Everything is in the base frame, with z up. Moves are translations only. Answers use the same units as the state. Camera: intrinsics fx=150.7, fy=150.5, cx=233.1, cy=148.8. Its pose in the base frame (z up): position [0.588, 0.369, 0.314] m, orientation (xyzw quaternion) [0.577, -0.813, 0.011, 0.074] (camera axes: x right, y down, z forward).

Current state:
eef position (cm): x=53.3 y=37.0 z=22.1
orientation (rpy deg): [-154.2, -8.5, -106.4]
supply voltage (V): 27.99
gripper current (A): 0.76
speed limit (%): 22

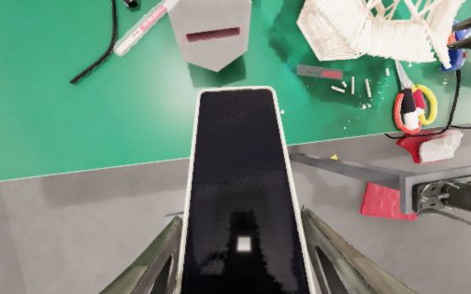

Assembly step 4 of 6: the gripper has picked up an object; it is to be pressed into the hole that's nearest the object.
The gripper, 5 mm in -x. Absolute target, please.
x=52.8 y=37.0 z=22.1
